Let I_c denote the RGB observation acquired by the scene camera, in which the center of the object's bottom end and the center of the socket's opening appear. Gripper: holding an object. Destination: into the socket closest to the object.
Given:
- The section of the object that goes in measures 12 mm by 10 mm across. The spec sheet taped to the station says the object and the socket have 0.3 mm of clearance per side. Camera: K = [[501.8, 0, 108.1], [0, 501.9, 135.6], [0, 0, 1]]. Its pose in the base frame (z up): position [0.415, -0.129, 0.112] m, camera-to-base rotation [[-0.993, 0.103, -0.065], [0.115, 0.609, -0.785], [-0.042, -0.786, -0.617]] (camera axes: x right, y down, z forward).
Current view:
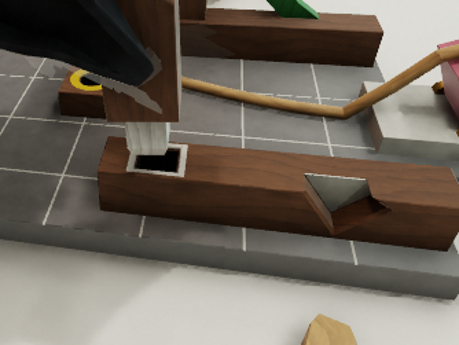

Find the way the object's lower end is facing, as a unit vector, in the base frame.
[-0.08, 0.02, -1.00]
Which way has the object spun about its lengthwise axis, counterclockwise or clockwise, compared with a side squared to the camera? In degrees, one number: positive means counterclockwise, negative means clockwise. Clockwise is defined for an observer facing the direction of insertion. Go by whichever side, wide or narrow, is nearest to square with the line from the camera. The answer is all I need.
-9
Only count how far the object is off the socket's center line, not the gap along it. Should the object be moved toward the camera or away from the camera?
away from the camera
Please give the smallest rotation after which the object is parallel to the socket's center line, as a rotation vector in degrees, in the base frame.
[-1, -4, 0]
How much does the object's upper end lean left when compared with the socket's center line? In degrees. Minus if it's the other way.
4
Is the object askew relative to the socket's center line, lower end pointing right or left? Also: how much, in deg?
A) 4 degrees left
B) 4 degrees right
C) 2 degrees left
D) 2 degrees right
B
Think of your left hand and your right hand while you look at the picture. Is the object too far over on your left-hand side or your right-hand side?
It's too far over on the left-hand side.
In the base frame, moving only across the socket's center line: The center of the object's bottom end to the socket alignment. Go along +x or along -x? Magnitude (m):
-x, 0.0031 m
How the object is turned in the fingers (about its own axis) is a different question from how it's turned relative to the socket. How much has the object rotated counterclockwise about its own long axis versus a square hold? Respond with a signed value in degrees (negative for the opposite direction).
0
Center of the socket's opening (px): (157, 157)
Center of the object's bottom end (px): (149, 147)
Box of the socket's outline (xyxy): [134, 144, 180, 171]
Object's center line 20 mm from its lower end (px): (144, 92)
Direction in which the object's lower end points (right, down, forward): [0.12, 0.79, 0.61]
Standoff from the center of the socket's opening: 0.0069 m
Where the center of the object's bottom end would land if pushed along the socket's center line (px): (149, 163)
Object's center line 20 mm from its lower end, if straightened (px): (150, 92)
